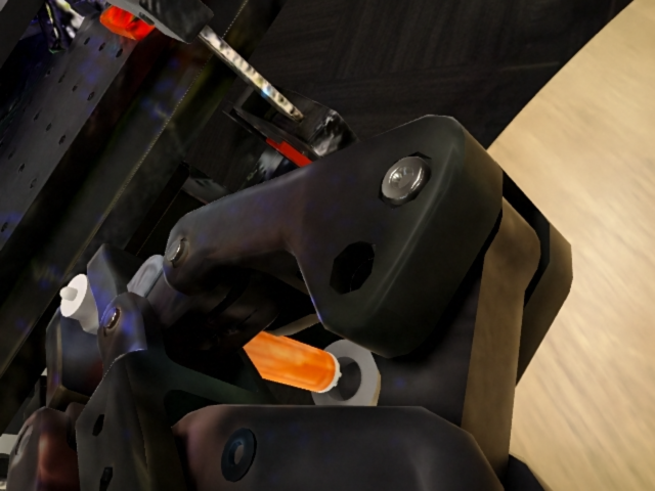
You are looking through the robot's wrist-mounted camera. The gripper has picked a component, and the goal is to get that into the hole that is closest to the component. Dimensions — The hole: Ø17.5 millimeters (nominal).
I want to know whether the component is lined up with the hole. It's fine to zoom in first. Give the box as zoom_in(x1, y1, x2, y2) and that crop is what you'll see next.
zoom_in(240, 300, 400, 460)
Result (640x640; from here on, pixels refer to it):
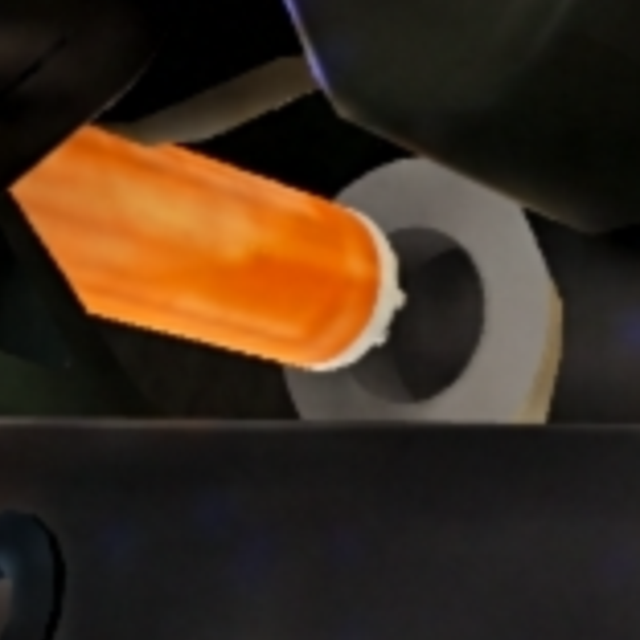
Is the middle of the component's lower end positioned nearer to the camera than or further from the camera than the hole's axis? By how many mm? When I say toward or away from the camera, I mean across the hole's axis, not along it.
further, 5.5 mm
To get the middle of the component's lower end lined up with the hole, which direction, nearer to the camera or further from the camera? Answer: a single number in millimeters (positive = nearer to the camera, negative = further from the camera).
+5.5
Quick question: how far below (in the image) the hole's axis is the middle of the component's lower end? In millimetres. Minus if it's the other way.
-0.1
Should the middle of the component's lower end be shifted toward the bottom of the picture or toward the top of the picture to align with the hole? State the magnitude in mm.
down, 0.1 mm
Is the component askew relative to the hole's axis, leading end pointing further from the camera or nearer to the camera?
nearer
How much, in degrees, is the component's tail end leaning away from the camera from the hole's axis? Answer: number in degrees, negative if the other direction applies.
+2
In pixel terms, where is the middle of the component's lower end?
(357, 296)
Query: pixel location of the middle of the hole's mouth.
(409, 313)
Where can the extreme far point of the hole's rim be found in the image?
(340, 292)
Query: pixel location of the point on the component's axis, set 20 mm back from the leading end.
(234, 258)
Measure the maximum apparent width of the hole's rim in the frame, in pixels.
180 px
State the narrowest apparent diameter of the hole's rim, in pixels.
146 px
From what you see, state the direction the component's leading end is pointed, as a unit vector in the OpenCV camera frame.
[0.58, 0.37, 0.73]
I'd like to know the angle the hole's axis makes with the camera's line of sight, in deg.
33°
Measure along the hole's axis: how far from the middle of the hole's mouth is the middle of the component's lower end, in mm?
1.6 mm
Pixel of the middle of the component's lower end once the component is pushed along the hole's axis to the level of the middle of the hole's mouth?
(366, 299)
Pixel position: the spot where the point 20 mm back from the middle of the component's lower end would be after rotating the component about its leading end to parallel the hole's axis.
(240, 260)
